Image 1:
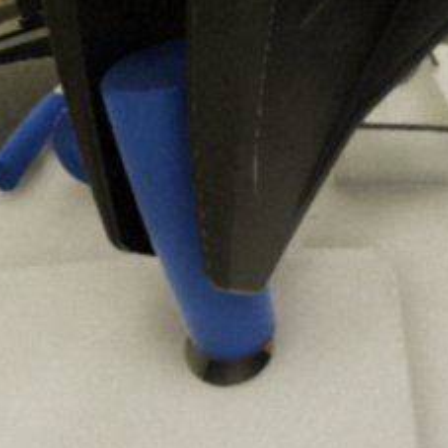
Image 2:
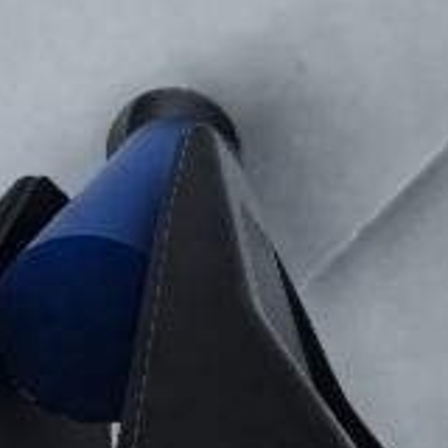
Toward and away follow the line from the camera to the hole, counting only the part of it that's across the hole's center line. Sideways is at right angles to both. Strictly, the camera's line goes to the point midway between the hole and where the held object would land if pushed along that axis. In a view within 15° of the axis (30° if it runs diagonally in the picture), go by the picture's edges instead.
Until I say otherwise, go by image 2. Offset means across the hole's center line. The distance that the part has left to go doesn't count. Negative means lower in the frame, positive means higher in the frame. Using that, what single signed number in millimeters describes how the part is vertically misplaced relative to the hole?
-2.5 mm
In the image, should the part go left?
Yes
